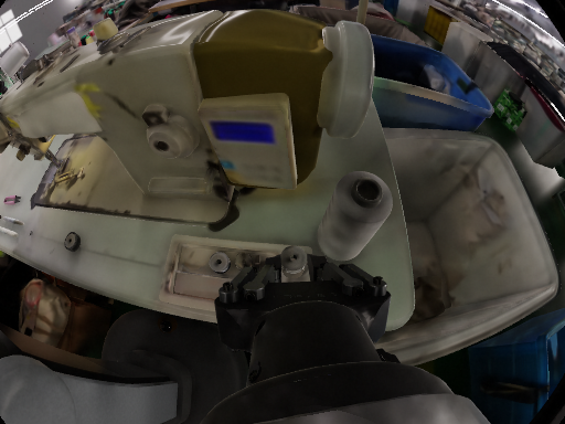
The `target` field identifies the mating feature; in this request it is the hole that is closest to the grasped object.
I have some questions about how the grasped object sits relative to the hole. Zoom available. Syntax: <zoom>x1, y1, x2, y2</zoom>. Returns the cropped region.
<zoom>220, 210, 340, 330</zoom>
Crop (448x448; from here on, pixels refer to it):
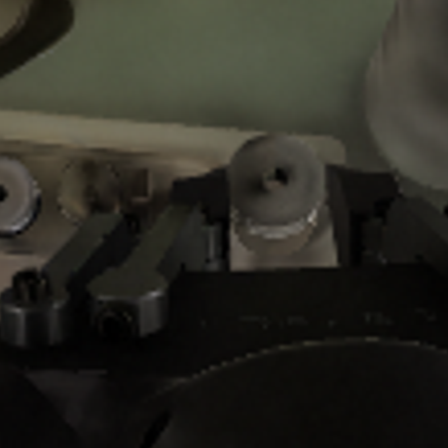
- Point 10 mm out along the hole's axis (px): [274, 206]
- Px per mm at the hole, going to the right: 3.1
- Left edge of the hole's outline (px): [229, 214]
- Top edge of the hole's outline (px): [272, 173]
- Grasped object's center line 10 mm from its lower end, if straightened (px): [275, 181]
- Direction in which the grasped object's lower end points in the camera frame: [0.01, 0.49, 0.87]

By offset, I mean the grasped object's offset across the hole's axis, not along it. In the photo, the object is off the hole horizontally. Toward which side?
The left side

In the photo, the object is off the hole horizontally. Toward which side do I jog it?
The right side
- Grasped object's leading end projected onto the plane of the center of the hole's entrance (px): [265, 232]

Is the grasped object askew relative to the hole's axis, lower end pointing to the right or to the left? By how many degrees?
Unclear from this view: somewhere between 9.0° left and 20.0° right. A closer look or another angle would help.

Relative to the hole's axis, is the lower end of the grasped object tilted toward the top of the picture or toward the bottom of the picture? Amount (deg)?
Hard to tell from this view: somewhere between 7.0° up and 23.0° down. A closer look or another angle would help.

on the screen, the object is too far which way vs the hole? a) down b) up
a
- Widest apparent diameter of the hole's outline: 86 px
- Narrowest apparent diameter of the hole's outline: 82 px
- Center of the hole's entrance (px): [273, 214]
